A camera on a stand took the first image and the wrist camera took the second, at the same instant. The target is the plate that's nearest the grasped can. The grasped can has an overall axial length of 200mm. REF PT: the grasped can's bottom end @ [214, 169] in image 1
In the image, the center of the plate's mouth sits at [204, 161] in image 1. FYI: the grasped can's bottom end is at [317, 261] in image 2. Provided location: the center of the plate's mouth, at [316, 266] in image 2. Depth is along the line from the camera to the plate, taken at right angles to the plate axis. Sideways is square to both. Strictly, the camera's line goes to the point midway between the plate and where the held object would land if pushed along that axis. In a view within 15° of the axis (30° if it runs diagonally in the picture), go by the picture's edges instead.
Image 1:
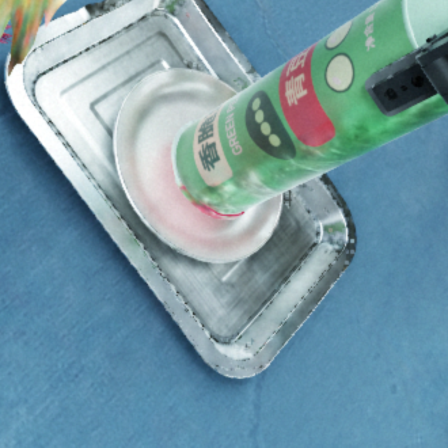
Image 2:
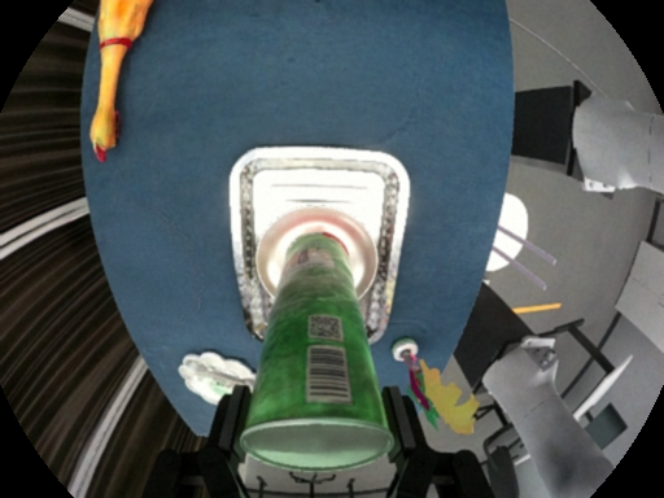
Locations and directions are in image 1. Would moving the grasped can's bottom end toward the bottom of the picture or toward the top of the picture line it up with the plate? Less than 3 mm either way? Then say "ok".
up
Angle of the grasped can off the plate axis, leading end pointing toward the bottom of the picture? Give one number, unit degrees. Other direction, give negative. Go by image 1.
0
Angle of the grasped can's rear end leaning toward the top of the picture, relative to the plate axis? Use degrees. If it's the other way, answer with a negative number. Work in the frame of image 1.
0
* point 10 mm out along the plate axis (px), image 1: [213, 156]
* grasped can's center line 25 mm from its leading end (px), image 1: [236, 156]
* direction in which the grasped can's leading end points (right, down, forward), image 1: [-0.59, 0.32, 0.74]
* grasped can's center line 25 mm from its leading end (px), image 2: [316, 272]
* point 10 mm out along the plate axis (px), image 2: [316, 270]
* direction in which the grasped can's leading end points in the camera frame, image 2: [-0.05, -0.39, 0.92]
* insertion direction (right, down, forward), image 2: [-0.05, -0.40, 0.92]
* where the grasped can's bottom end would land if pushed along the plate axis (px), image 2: [317, 260]
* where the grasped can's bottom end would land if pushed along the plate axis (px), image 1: [211, 171]
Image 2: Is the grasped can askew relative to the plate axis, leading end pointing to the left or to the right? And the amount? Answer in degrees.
0°
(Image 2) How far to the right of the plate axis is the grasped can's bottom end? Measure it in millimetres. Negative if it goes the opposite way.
0
